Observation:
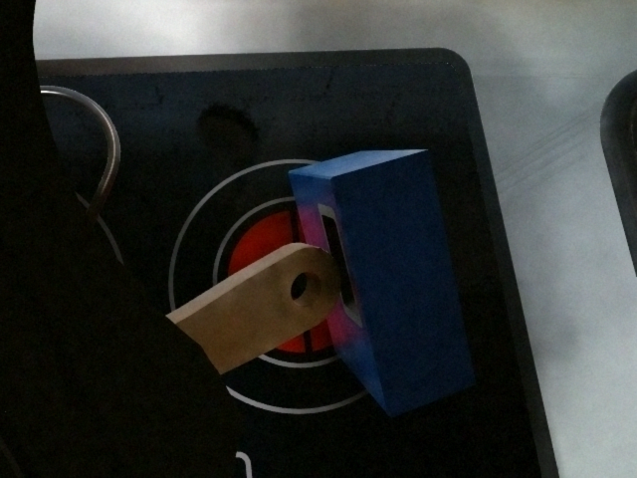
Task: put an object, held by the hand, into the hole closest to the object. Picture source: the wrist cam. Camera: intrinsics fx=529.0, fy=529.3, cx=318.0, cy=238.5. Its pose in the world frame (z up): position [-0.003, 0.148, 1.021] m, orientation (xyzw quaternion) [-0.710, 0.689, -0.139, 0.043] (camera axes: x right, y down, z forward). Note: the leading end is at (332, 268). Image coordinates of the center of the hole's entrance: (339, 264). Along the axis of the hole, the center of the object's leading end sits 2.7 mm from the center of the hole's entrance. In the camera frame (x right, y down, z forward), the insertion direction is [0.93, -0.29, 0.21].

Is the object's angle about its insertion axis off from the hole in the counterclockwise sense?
No.

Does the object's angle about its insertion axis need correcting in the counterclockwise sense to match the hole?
Yes.

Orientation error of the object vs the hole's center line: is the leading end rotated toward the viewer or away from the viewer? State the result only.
Away

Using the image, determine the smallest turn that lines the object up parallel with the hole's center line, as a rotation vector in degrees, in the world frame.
[-14, -5, -12]

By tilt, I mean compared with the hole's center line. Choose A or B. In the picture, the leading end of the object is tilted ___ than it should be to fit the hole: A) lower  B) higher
B

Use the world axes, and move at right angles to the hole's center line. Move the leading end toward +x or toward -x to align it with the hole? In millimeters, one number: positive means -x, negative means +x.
-1

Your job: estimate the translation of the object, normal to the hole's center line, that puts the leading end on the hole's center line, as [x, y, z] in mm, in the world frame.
[0.6, 0.2, -2.5]

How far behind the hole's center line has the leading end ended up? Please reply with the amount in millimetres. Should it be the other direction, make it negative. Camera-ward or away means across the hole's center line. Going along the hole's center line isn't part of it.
-3

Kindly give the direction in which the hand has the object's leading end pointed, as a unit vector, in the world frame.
[0.52, -0.82, -0.25]
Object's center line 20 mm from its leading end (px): (267, 303)
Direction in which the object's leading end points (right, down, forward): [0.78, -0.40, 0.48]
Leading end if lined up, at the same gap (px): (330, 267)
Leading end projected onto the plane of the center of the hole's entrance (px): (342, 264)
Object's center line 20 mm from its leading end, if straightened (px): (257, 292)
